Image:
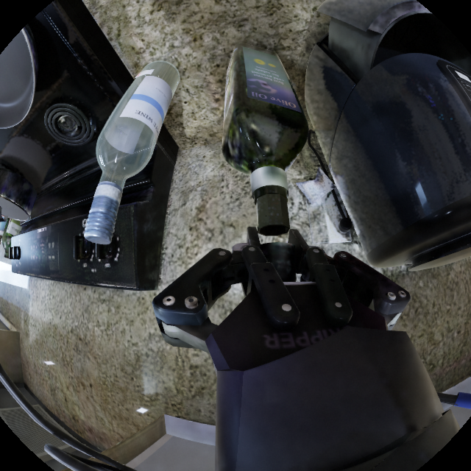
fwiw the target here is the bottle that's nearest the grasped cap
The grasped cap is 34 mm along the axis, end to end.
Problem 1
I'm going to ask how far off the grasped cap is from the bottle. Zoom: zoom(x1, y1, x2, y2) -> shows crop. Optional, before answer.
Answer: zoom(220, 210, 320, 310)
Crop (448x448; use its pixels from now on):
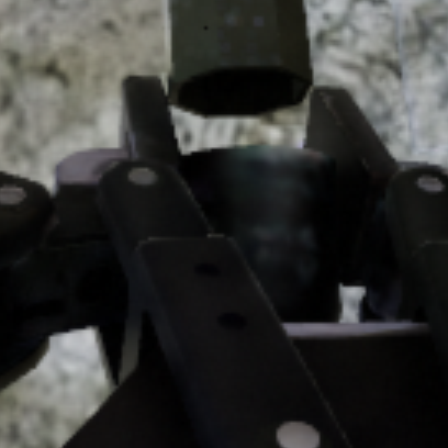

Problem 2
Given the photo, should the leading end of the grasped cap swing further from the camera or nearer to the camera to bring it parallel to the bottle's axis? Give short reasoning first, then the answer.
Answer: If it were straight, the grasped cap would be seen about 73° from end-on
It's seen about 76° from end-on
Its rear end leans 76 - 73 = 3° further from the camera, so its leading end points nearer to the camera
=> Further

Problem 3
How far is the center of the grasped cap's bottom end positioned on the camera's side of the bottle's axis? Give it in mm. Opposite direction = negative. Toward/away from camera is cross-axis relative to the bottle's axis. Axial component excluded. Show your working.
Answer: Leading end at (248, 168), bottle at (239, 94)
Gap along the axis ≈ 11.1 mm
Pushed straight on, it lands at (244, 109)
Its miss has a component of 15.4 px further from the camera
Scale that way ≈ 2.03 px/mm
Offset = 15.4 / 2.03 = 7.6 mm
=> -7.6

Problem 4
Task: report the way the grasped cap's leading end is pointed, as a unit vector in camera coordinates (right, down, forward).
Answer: [0.02, -0.95, 0.30]
